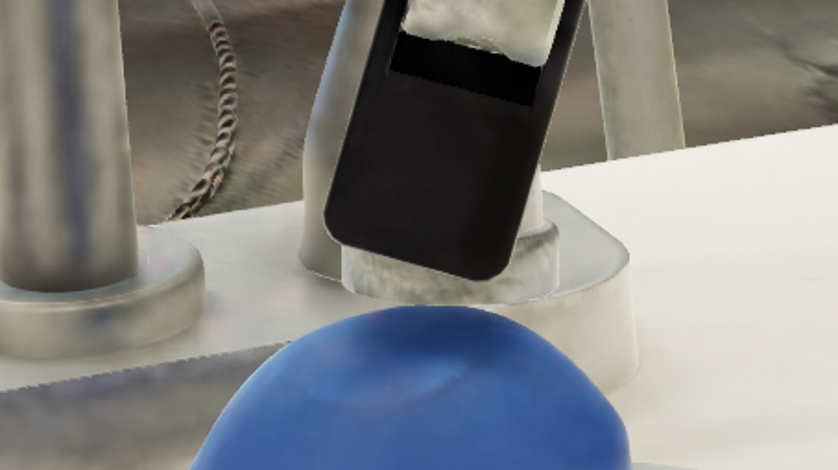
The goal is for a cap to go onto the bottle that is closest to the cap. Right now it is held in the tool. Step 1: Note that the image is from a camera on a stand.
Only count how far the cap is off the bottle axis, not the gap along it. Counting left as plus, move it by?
3.6 mm
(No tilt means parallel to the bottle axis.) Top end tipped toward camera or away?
away
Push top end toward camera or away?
toward
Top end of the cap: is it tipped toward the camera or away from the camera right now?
away
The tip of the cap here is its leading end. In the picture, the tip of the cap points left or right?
left
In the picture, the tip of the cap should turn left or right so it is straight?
right
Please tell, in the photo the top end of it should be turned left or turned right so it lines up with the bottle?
left
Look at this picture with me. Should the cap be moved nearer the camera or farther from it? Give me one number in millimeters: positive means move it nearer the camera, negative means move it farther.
+2.0 mm
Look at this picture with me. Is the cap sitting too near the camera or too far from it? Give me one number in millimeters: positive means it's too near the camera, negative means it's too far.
-2.0 mm
